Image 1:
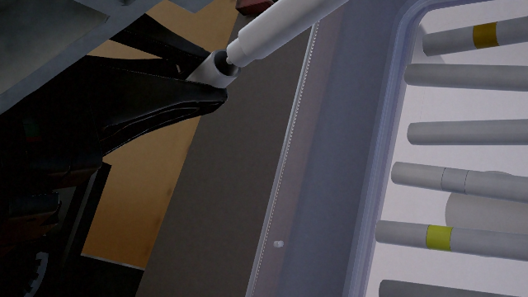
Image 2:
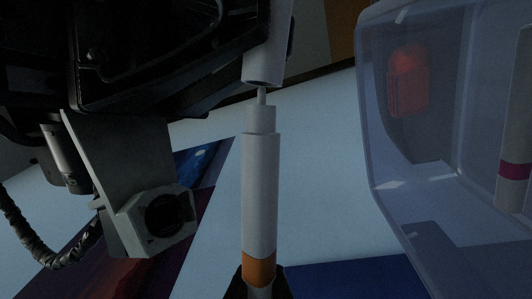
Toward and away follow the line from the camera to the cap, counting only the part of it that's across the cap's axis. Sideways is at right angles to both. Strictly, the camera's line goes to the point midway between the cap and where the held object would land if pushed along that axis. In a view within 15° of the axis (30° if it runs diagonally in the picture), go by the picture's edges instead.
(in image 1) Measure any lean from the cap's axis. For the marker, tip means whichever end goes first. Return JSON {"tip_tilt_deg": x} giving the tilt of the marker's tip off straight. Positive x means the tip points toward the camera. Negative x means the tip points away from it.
{"tip_tilt_deg": 3.1}

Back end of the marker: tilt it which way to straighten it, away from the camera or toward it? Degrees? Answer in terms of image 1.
Toward the camera, 3.1°

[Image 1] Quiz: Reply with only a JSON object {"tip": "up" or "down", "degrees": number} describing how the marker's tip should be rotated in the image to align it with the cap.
{"tip": "down", "degrees": 5.1}

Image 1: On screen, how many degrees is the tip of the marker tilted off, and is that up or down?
5.1°, up

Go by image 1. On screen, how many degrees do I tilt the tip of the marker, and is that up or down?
5.1°, down
